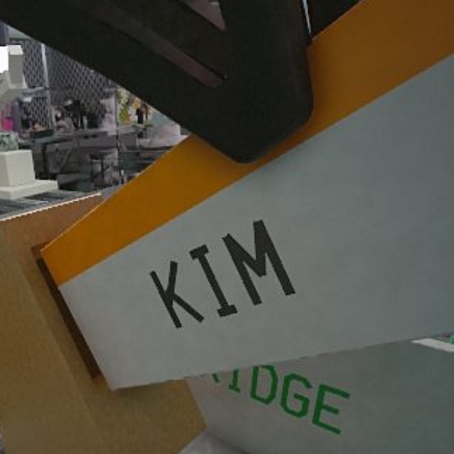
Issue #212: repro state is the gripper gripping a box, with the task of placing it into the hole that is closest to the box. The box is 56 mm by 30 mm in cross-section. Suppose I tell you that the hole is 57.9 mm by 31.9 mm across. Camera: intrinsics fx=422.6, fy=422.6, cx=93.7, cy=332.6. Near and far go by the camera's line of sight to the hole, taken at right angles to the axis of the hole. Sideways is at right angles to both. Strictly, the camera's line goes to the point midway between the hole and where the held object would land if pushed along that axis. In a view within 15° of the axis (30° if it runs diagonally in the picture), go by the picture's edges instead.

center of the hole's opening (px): [96, 306]
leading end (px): [103, 306]
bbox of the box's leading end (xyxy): [38, 228, 159, 391]
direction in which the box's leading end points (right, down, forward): [-0.57, 0.21, 0.80]
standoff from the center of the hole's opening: 2 mm
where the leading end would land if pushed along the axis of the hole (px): [100, 308]
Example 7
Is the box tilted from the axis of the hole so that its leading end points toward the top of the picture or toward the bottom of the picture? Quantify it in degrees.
0 degrees
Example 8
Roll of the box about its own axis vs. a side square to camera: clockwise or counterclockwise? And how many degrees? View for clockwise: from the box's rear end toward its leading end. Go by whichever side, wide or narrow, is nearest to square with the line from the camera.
counterclockwise, 4 degrees
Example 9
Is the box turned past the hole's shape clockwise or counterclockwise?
counterclockwise
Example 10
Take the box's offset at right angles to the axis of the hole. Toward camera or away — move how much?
1 mm toward the camera.
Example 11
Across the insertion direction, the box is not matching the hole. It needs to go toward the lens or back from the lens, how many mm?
Toward the lens, 1 mm.
